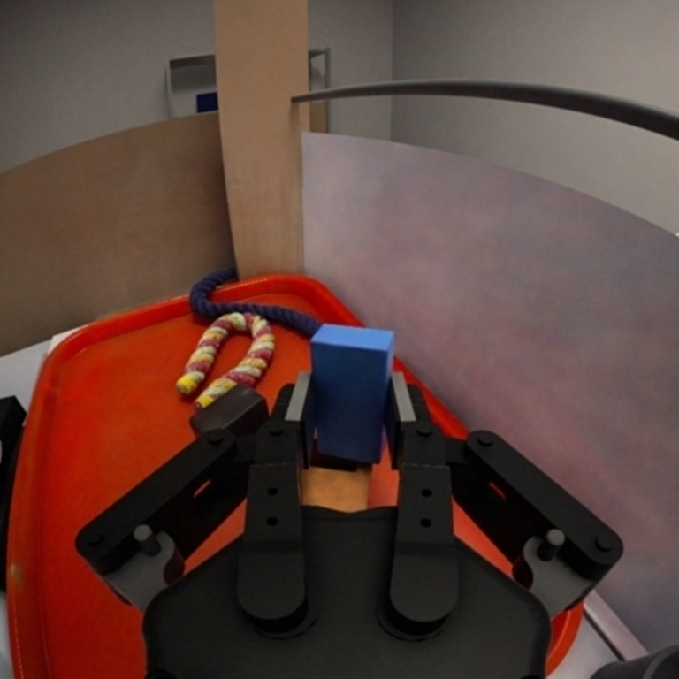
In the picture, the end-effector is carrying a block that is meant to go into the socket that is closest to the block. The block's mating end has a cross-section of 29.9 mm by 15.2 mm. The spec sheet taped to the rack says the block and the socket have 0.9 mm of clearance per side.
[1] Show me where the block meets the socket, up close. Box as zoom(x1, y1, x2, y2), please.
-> zoom(260, 280, 490, 510)
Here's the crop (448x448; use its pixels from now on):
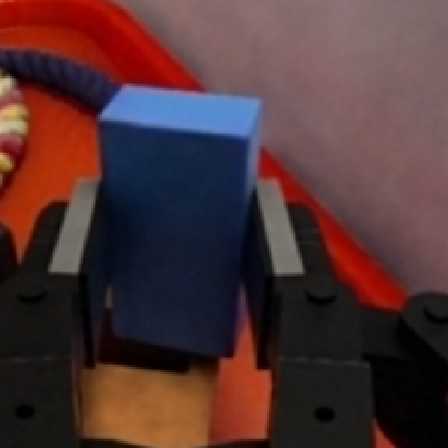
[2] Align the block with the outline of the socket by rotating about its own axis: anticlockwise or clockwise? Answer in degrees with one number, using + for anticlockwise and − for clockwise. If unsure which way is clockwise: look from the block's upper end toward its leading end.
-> 7.9
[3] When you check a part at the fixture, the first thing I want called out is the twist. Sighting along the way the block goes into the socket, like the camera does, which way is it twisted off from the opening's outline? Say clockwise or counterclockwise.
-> clockwise
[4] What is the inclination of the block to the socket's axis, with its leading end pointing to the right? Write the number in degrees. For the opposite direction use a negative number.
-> 1.2
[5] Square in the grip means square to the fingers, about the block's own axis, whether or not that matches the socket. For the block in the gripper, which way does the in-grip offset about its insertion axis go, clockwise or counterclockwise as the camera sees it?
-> clockwise
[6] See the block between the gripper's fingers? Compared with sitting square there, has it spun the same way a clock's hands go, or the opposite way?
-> It has spun the same way as a clock's hands, by 15.3°.
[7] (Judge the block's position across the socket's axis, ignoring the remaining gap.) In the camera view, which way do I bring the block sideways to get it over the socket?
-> To the left
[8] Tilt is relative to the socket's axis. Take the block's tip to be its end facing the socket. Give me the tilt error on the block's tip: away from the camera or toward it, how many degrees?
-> Toward the camera, 8.4°
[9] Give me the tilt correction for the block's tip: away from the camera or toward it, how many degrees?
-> Away from the camera, 8.4°
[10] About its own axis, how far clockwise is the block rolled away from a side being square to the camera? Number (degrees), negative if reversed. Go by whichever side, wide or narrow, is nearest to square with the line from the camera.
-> 15.7
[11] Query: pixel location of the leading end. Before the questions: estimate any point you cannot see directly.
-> (180, 328)
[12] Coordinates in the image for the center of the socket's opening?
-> (129, 338)
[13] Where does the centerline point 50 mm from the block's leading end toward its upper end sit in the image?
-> (179, 152)
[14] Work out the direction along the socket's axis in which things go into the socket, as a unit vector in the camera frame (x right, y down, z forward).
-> [0.00, 0.80, 0.60]
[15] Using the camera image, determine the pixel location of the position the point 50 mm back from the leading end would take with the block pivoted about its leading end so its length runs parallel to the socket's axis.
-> (186, 174)
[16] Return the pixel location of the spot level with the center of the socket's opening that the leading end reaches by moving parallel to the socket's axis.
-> (180, 339)
